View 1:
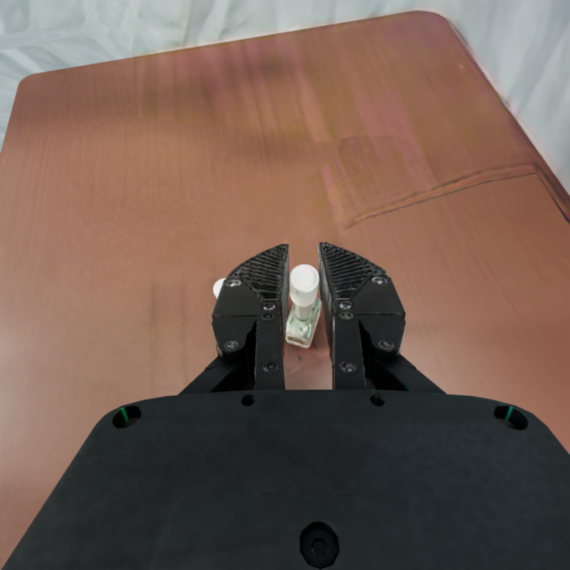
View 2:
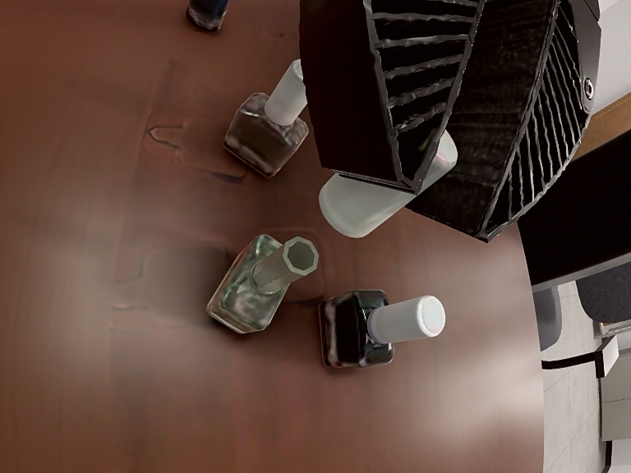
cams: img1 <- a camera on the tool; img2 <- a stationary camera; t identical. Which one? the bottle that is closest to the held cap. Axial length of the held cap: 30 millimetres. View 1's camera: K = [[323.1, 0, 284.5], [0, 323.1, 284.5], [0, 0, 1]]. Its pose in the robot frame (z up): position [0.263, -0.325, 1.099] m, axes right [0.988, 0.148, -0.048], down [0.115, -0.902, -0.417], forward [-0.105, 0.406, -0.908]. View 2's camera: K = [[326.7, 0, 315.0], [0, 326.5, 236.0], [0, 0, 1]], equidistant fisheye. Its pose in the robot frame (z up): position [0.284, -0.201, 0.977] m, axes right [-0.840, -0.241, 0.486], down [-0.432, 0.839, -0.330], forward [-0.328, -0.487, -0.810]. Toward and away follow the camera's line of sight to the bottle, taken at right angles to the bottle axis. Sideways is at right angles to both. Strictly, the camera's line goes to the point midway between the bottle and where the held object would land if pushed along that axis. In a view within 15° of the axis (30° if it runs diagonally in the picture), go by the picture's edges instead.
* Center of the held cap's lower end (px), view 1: (303, 293)
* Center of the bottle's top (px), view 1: (303, 299)
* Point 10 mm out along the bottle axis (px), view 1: (303, 293)
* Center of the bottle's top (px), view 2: (301, 255)
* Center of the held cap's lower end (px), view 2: (347, 208)
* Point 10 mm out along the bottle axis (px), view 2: (317, 245)
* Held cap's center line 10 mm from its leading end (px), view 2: (371, 186)
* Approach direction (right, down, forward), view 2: [-0.49, 0.33, 0.81]
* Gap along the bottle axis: 23.4 mm
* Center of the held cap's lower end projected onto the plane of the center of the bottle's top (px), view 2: (304, 239)
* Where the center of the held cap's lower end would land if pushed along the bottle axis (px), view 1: (303, 307)
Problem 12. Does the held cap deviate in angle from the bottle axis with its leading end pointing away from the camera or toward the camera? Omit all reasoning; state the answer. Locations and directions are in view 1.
Away
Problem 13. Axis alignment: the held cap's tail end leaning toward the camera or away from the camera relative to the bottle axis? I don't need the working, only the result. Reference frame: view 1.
Toward
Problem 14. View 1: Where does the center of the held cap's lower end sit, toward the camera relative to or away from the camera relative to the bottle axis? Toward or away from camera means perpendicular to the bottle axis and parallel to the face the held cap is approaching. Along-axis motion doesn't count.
Toward
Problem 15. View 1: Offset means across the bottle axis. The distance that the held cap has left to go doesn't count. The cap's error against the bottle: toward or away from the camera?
Toward
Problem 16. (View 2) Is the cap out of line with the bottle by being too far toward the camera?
No
